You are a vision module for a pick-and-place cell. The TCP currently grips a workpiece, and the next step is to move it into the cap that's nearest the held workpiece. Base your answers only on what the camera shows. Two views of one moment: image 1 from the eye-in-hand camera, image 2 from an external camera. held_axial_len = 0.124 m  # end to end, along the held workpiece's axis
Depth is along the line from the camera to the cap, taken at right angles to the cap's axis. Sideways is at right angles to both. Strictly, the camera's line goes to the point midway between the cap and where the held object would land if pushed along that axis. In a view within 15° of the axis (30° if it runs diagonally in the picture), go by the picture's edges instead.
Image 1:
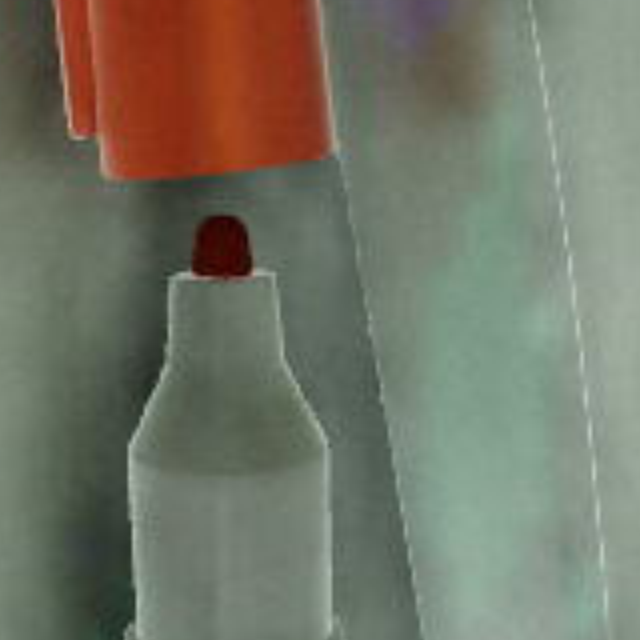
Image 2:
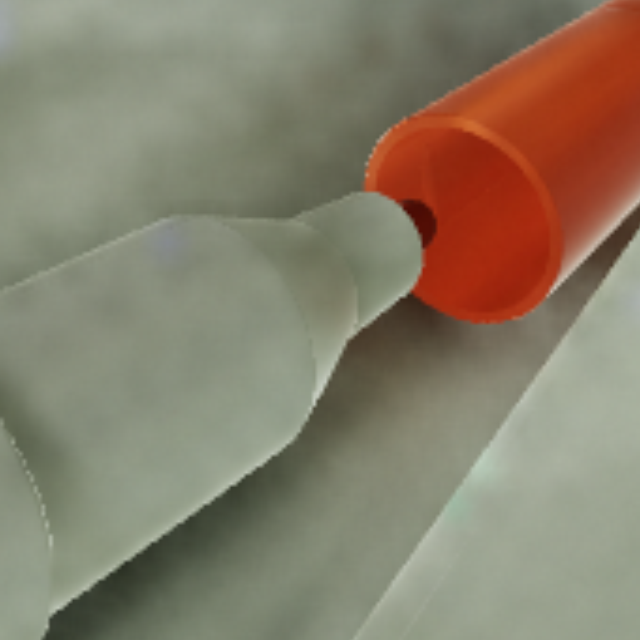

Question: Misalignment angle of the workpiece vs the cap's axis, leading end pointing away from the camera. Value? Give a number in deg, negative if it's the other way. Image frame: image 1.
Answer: 4

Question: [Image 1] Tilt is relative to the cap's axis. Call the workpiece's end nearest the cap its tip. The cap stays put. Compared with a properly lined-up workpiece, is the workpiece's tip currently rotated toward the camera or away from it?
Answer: The tip is rotated 4° away from the camera.

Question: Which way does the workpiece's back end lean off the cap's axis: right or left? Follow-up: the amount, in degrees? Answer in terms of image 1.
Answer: left, 5 deg

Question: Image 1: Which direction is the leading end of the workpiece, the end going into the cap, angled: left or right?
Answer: right

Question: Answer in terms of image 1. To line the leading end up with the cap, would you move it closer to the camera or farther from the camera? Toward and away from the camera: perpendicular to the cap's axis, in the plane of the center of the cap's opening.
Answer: farther
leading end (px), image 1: (221, 214)
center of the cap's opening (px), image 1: (219, 162)
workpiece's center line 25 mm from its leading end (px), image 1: (231, 568)
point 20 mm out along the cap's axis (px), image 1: (249, 441)
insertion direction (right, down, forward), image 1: [-0.10, -0.98, -0.17]
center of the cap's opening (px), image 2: (460, 221)
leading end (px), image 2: (425, 217)
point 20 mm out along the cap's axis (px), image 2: (231, 400)
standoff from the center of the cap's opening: 3 mm
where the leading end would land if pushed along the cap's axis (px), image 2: (456, 194)
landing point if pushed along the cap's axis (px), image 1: (216, 165)
